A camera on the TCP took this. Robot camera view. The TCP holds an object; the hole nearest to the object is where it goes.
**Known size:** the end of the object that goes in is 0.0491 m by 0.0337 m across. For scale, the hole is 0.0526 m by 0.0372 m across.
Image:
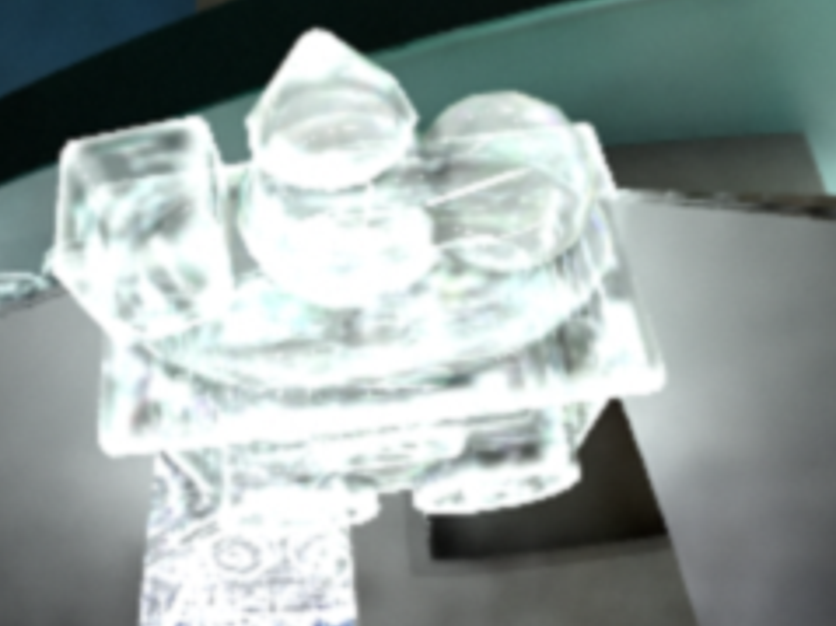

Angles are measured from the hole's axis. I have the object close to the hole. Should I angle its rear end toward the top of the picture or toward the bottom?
Bottom
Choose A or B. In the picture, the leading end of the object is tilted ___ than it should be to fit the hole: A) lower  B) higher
A
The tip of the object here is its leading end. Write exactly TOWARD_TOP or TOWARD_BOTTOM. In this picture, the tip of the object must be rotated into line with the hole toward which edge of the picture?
TOWARD_TOP
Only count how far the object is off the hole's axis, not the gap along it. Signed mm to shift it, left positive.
-30.1 mm
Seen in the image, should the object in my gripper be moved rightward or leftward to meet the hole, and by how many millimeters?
Rightward, 30.1 mm
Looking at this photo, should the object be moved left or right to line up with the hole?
It should be moved right.
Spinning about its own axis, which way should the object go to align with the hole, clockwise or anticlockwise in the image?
It should go clockwise.
